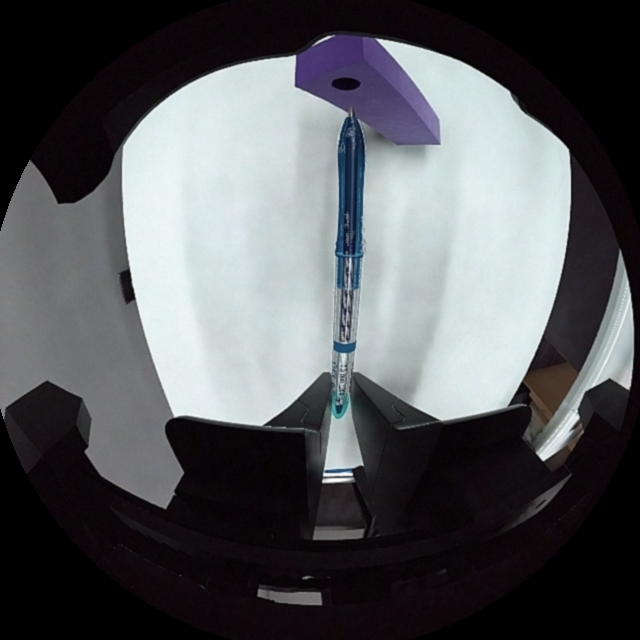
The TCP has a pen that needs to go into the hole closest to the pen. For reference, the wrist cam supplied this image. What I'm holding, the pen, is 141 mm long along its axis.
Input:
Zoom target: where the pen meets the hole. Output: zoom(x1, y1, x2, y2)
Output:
zoom(240, 40, 410, 210)
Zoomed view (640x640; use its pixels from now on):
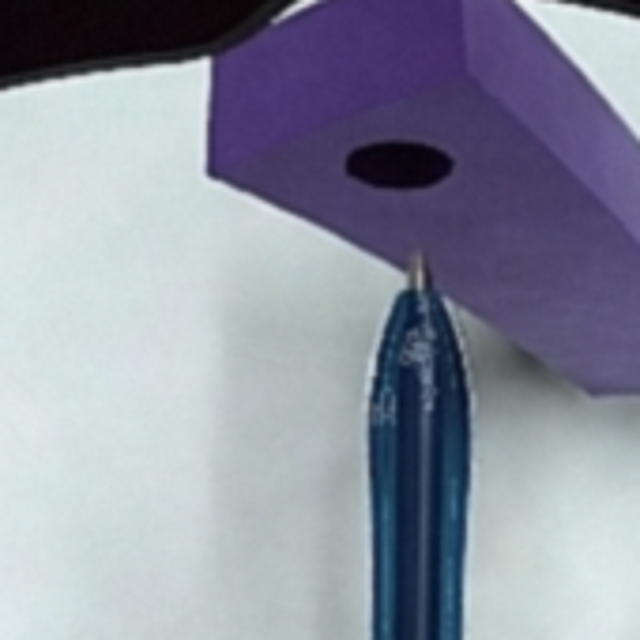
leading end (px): [418, 247]
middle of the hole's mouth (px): [400, 167]
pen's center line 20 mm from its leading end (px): [419, 435]
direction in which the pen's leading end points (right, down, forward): [0.00, -0.89, -0.45]
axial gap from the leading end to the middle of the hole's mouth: 12.9 mm
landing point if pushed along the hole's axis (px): [416, 145]
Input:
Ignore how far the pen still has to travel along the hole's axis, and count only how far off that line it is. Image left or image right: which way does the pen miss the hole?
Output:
Image right
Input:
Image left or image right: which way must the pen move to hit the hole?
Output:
Image left
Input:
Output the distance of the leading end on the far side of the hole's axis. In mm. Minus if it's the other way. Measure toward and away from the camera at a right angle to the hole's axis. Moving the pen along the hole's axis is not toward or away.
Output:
-4.5
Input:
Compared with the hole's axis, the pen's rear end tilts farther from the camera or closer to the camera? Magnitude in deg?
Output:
1 deg farther
